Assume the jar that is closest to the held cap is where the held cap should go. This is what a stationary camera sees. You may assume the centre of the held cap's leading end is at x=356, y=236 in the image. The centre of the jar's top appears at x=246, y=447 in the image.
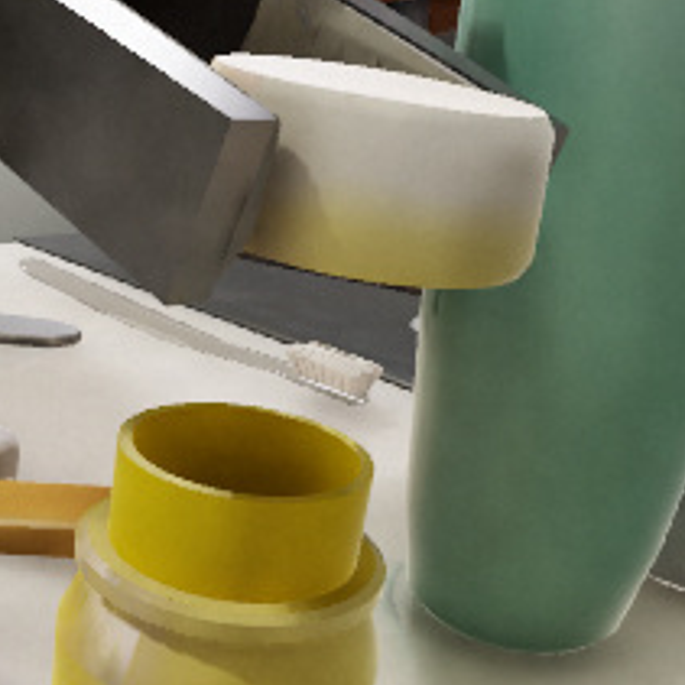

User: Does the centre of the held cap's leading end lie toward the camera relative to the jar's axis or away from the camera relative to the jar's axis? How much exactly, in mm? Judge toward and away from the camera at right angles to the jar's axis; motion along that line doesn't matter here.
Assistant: Toward, 6.0 mm

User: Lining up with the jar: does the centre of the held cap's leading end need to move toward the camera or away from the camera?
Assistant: Away

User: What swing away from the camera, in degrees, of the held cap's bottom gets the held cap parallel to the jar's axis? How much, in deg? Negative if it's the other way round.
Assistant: -2
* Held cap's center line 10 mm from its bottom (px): x=374, y=126
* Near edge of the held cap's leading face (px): x=356, y=282
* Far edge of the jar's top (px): x=256, y=406
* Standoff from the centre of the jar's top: 23.7 mm
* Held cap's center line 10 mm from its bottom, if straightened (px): x=372, y=125
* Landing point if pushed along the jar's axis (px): x=316, y=481
